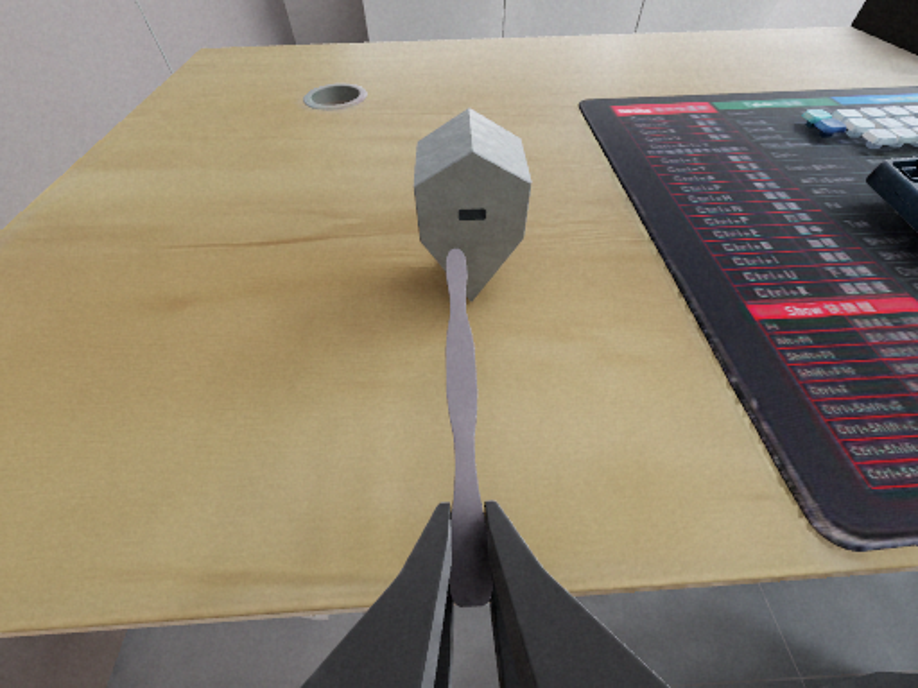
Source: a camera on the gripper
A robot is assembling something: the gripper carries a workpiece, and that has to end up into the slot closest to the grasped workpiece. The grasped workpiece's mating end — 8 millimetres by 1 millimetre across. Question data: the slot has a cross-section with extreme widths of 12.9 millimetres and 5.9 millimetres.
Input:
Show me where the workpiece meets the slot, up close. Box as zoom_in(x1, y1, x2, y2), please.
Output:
zoom_in(360, 160, 540, 340)
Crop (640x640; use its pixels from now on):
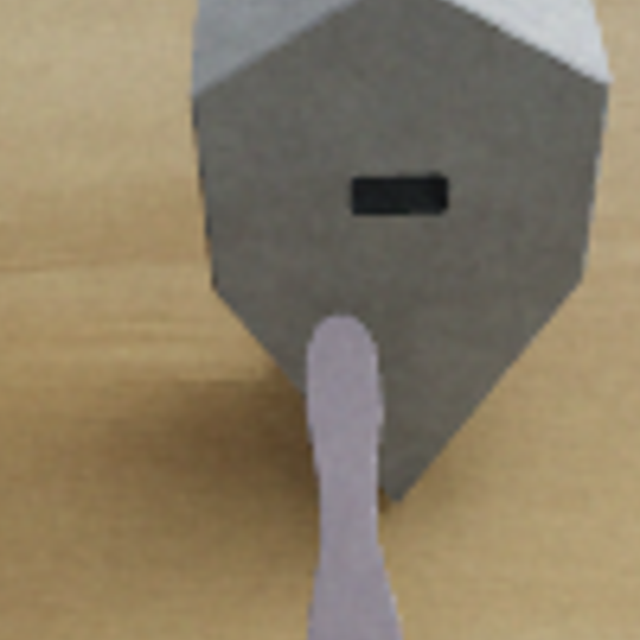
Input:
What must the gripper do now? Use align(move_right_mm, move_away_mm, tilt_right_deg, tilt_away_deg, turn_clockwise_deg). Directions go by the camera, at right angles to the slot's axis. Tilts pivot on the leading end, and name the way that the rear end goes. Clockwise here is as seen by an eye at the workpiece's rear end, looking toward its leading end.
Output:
align(8.0, 4.4, -1, -1, 1)
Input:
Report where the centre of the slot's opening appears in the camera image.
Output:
(399, 195)
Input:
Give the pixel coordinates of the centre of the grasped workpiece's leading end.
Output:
(339, 316)
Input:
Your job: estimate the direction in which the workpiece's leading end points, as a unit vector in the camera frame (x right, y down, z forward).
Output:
[-0.04, -0.80, 0.60]
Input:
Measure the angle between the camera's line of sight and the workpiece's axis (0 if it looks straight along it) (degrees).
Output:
39.5
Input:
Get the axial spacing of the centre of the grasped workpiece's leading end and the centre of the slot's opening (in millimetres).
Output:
28.8
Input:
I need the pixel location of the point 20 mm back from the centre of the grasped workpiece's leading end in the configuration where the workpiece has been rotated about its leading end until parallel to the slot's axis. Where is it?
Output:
(342, 440)
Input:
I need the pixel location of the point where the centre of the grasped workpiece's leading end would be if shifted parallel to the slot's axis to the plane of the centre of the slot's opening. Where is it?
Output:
(334, 169)
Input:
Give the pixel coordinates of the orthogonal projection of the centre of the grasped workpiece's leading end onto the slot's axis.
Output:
(410, 342)
